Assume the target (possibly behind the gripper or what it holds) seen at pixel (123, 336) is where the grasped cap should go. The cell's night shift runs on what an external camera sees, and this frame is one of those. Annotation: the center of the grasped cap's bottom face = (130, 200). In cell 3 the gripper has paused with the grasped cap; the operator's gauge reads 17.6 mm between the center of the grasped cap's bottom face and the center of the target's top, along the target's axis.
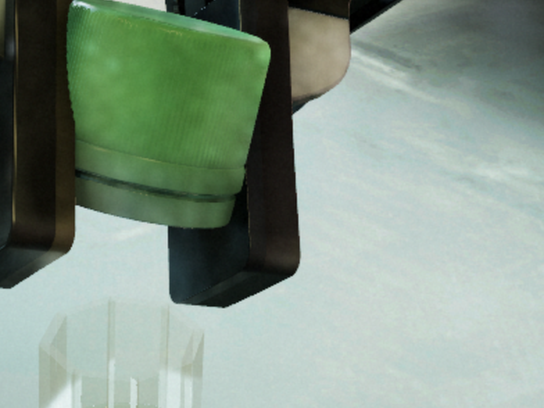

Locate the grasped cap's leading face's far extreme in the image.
(124, 181)

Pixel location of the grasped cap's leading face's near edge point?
(136, 221)

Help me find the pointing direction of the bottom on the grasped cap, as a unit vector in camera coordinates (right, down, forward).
[-0.24, 0.96, 0.11]

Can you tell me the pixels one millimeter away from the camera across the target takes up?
4.2

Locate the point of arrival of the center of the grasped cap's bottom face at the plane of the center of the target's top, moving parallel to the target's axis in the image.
(127, 323)

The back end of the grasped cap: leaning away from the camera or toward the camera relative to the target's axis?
Away

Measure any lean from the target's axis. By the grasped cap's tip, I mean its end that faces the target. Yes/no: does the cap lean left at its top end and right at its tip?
no

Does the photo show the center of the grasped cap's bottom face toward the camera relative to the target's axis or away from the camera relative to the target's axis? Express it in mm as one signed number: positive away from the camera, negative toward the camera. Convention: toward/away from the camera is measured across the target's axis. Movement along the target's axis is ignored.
3.1

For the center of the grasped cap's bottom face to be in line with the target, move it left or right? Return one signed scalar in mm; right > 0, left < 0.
-0.6

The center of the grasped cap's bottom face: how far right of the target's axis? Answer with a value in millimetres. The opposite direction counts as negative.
0.6
